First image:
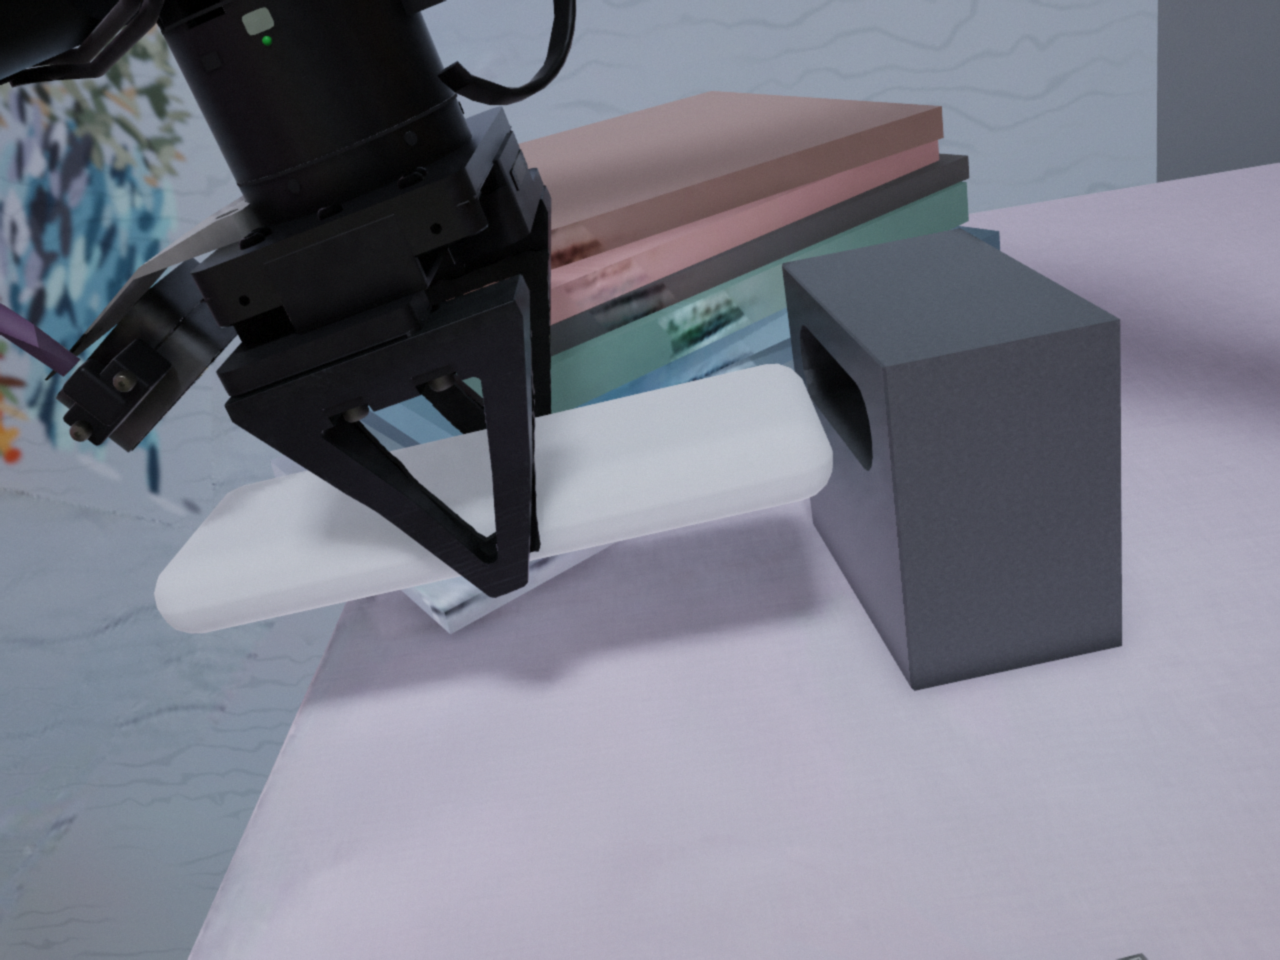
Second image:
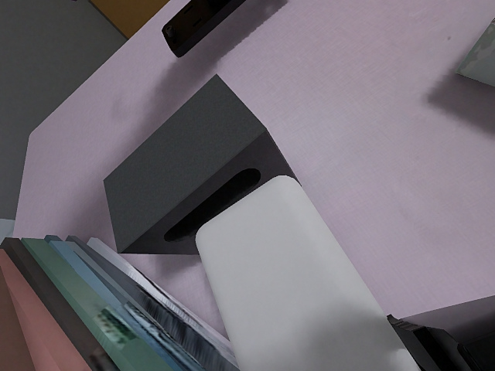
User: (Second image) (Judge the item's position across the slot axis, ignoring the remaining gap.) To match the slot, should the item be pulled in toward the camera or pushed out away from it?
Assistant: Pushed out

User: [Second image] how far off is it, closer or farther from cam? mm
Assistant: closer, 5 mm

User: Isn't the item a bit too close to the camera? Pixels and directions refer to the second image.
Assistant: Yes

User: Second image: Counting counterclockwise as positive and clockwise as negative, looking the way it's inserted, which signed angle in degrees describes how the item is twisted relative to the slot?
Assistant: 3°

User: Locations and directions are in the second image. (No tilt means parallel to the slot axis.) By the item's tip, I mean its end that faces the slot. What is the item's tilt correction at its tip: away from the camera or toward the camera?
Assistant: The tip needs 6° away from the camera.

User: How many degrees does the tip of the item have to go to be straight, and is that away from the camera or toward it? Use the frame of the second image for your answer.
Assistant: 6°, away from the camera

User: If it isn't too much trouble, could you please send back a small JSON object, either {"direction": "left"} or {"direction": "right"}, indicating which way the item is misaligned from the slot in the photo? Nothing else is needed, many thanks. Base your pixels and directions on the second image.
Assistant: {"direction": "right"}

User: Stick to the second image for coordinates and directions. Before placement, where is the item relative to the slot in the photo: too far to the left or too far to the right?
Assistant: It's too far to the right.

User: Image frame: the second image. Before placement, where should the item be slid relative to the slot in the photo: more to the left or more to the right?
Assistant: It should be slid more to the left.

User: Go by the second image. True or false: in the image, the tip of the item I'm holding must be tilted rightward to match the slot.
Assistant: False
